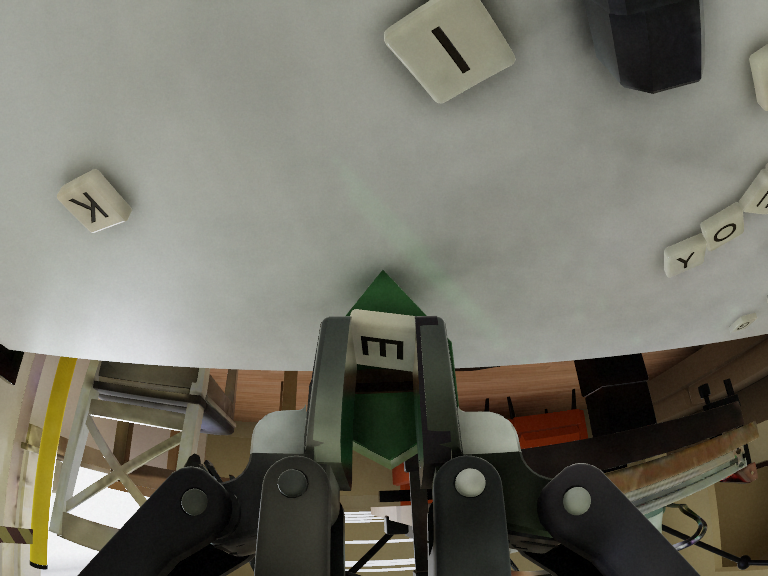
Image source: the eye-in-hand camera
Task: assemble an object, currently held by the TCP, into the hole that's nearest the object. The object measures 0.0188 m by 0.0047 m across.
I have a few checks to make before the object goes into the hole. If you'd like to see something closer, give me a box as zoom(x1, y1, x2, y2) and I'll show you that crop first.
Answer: zoom(330, 300, 450, 420)
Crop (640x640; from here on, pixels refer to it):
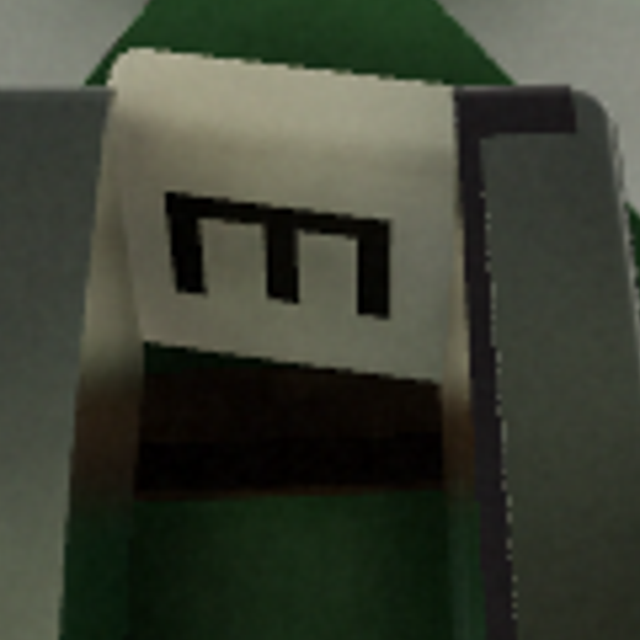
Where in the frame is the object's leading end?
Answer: [306, 335]
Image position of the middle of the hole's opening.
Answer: [305, 430]
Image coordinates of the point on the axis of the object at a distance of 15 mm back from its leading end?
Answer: [299, 153]
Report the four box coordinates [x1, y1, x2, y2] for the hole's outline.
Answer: [114, 366, 500, 493]
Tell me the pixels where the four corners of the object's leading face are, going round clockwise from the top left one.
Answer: [144, 276], [487, 321], [476, 395], [124, 346]
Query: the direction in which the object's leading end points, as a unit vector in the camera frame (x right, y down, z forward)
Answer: [0.03, 0.72, 0.69]
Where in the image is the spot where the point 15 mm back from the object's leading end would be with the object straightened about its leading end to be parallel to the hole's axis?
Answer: [302, 220]
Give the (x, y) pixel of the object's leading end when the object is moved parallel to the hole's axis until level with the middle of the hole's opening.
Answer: [307, 353]
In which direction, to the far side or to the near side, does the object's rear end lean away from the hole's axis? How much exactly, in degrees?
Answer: far side, 14°
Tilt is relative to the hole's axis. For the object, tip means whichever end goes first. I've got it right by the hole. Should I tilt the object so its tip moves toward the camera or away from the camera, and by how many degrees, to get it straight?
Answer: Tip away from the camera, 14°
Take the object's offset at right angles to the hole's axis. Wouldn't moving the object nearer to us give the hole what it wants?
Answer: Yes
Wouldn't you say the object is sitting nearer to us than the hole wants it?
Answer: No
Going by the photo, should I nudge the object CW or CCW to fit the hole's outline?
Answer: Nudge it 12° CCW.
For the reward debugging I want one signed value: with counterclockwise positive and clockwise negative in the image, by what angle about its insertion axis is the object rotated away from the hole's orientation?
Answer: -12°
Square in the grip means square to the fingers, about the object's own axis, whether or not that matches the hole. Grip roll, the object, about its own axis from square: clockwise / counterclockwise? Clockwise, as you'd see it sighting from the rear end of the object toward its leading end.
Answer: clockwise
